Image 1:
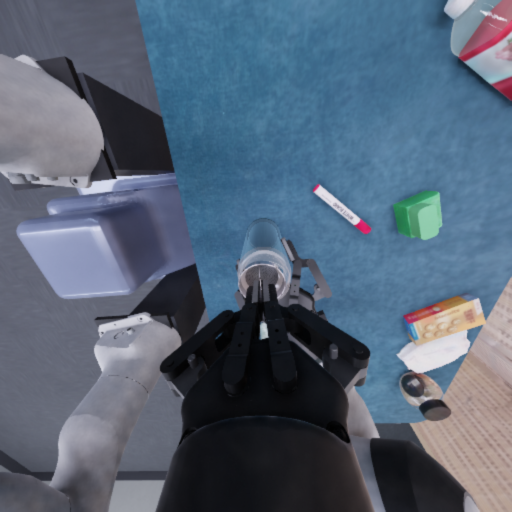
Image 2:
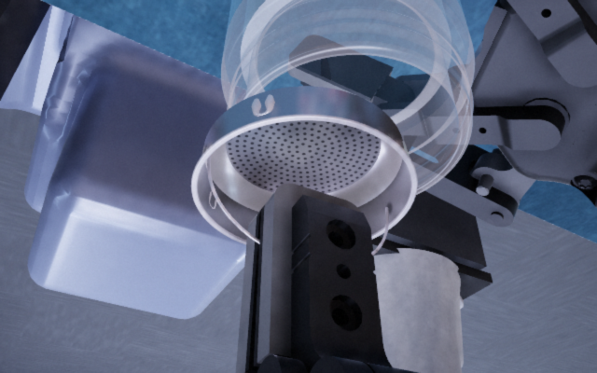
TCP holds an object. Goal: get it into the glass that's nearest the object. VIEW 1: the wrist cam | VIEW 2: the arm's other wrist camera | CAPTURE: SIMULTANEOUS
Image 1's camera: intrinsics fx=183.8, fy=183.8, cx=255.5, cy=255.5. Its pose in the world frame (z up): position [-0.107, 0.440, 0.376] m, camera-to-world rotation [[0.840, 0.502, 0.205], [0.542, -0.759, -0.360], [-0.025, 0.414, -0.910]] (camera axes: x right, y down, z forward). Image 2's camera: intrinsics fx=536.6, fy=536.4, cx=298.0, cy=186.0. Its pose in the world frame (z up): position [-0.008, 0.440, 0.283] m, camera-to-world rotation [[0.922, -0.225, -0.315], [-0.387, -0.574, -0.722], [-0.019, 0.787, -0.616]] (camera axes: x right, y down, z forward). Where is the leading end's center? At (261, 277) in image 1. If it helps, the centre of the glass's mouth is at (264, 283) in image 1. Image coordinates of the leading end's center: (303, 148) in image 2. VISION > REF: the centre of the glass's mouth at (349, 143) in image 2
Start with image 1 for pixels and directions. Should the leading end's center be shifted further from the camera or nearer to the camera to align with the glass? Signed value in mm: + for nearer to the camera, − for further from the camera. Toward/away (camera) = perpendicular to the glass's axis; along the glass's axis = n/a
-12

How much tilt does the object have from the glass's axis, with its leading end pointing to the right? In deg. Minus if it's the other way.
-1

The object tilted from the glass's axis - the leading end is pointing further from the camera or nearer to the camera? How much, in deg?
1° nearer

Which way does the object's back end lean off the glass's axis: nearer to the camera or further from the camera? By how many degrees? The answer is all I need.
1° further

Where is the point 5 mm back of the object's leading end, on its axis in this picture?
(261, 279)

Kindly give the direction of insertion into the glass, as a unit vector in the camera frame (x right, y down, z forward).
[0.03, -0.41, 0.91]

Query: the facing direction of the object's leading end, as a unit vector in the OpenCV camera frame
[0.01, -0.44, 0.90]

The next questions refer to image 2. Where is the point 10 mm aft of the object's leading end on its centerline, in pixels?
(303, 180)

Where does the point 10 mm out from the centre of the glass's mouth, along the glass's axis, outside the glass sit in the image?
(350, 173)

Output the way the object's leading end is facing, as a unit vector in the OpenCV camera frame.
[-0.01, -0.79, 0.62]

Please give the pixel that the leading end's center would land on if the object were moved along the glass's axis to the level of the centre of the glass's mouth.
(303, 132)

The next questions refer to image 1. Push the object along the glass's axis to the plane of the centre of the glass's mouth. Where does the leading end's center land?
(261, 274)
